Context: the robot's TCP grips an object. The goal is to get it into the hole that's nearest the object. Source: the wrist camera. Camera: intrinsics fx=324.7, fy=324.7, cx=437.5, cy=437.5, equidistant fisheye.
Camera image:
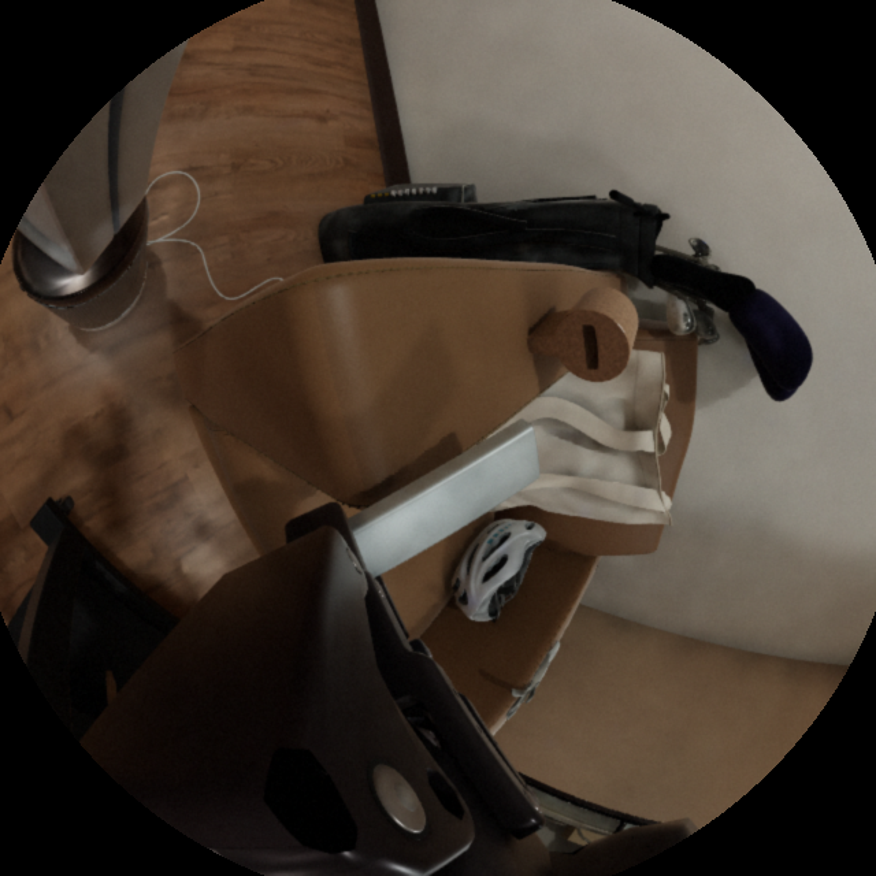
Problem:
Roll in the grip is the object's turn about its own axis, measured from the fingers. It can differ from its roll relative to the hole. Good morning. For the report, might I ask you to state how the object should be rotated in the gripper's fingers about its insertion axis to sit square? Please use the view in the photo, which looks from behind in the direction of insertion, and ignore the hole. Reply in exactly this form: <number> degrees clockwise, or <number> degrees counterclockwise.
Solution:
6 degrees counterclockwise
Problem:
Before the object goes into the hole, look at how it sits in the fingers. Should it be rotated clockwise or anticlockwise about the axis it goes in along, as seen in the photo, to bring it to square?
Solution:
It should be rotated anticlockwise.
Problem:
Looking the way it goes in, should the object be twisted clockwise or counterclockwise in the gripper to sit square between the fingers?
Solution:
It should be twisted counterclockwise in the gripper.
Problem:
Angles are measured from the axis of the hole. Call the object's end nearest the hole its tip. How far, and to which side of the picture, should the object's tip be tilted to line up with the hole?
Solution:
25° to the left
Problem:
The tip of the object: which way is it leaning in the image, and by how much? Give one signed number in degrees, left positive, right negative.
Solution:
-25°
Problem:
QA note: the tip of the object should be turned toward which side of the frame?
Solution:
Left
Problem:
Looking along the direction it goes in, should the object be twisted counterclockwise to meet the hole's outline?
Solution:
Yes.
